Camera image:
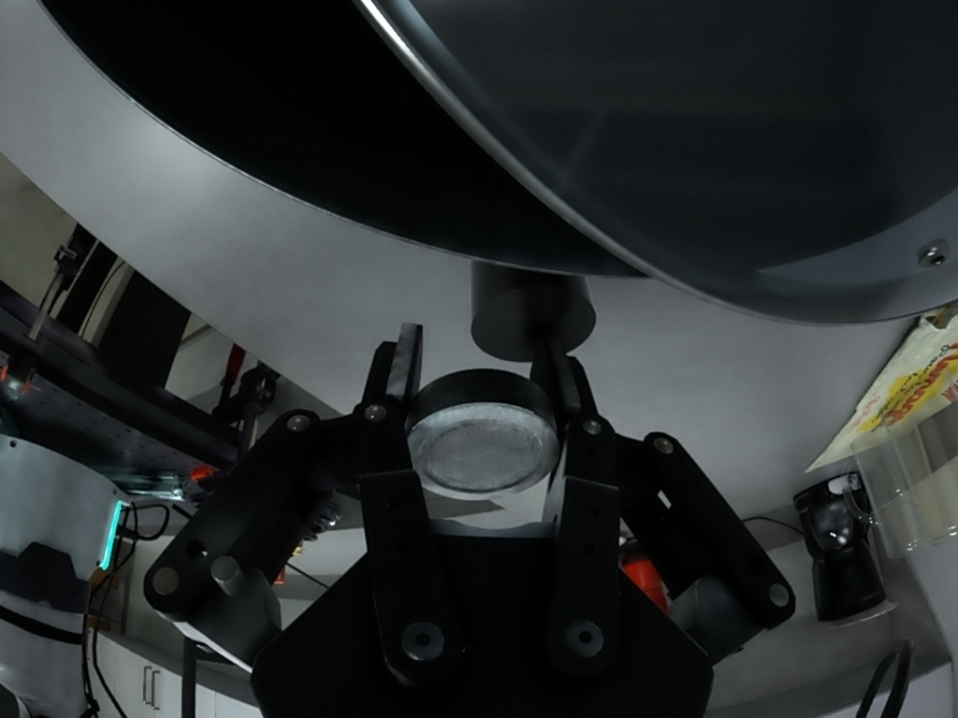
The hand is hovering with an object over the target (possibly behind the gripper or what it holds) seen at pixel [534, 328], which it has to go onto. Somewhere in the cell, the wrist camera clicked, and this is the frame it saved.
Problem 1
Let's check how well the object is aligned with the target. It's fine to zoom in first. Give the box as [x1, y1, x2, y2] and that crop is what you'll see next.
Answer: [370, 190, 720, 540]
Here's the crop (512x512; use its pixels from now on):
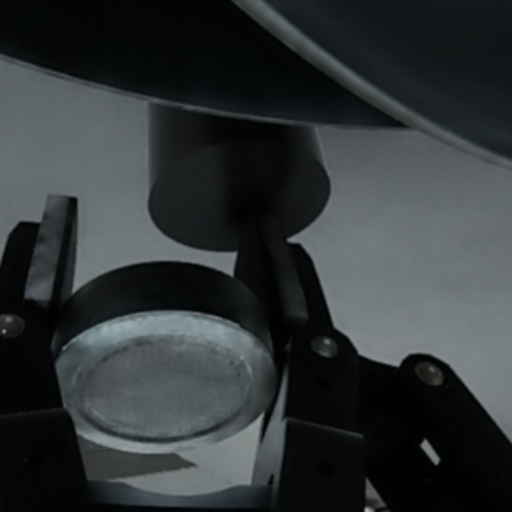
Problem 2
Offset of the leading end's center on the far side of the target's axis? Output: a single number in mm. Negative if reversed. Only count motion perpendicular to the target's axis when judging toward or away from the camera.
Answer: -3.3
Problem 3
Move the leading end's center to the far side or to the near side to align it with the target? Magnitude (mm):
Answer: 3.3 mm to the far side
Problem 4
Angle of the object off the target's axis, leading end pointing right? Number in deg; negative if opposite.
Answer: -1.5
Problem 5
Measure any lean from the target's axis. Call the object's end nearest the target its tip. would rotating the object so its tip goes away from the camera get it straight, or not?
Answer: no
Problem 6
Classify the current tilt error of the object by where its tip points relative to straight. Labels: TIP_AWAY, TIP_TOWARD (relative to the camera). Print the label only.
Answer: TIP_AWAY
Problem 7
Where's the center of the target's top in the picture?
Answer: [240, 202]
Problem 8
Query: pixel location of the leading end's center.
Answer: [160, 340]
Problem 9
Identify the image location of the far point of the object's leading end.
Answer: [171, 402]
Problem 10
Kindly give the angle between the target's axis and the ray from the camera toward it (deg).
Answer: 52.8
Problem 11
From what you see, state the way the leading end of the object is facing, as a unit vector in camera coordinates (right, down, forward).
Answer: [-0.04, -0.65, 0.76]
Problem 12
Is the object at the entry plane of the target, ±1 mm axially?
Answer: No
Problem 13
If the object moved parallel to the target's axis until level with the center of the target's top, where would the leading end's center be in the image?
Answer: [154, 201]
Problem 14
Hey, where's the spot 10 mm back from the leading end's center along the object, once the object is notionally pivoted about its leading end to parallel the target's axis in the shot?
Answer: [162, 389]
